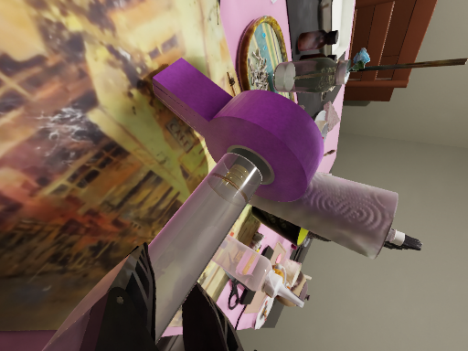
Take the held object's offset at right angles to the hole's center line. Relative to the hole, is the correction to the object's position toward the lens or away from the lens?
Toward the lens
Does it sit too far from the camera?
Yes.
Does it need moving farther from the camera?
No.
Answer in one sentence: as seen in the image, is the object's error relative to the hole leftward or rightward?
Its error is leftward.
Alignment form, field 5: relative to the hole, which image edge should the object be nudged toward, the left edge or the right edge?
Right edge
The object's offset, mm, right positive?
-3.5 mm
